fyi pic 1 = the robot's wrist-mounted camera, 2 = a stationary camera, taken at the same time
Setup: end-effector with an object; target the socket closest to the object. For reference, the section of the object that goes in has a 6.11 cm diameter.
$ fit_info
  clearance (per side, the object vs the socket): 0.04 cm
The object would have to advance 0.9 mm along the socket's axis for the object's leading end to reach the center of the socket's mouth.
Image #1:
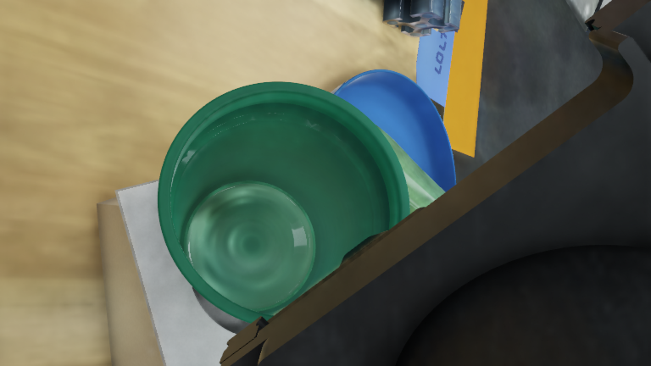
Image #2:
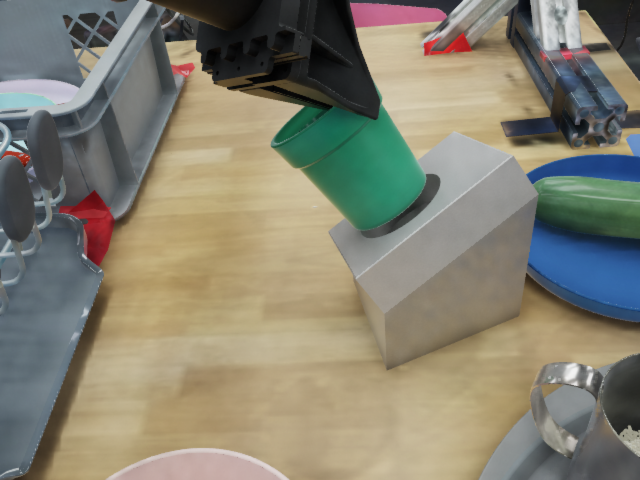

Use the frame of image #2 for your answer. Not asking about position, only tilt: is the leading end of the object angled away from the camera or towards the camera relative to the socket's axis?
towards

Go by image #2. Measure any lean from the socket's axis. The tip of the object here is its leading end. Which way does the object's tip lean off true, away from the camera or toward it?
Toward

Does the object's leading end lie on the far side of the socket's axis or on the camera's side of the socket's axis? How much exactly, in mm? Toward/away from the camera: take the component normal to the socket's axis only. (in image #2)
far side, 8.6 mm

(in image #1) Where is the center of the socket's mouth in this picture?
(263, 263)

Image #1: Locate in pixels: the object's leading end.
(251, 245)

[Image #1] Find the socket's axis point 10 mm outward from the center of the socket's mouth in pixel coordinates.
(267, 260)

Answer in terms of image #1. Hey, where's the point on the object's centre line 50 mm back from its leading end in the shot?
(272, 219)

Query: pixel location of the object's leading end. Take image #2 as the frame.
(391, 203)

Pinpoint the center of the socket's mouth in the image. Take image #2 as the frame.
(399, 205)

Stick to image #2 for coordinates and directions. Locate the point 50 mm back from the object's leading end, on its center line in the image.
(346, 144)

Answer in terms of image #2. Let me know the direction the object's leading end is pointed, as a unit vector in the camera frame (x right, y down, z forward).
[0.61, 0.73, 0.31]

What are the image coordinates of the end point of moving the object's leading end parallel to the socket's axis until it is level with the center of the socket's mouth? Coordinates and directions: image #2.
(392, 204)

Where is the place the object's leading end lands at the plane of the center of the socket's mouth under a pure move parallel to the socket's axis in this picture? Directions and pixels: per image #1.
(251, 245)
